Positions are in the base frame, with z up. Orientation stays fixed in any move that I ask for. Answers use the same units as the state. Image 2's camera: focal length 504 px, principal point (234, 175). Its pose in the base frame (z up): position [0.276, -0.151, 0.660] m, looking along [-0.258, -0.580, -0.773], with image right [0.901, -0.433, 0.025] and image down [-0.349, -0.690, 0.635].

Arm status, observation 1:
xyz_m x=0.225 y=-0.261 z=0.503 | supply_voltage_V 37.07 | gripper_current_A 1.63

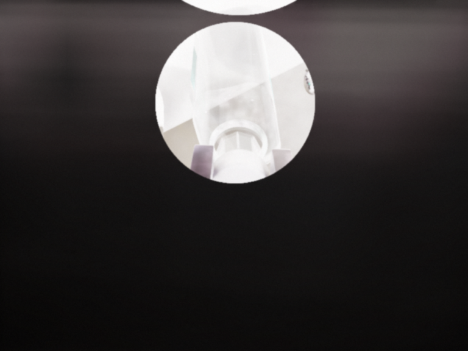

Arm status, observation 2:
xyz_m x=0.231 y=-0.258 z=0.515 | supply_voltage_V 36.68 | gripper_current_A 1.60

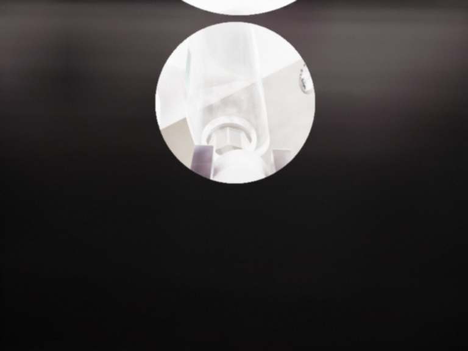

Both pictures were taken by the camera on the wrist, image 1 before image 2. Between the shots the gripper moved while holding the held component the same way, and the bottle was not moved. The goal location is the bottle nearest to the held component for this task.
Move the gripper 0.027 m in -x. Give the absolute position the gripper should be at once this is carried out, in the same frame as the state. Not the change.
x=0.204 y=-0.258 z=0.515
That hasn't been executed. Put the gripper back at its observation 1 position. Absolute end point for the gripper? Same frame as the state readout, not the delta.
x=0.225 y=-0.261 z=0.503
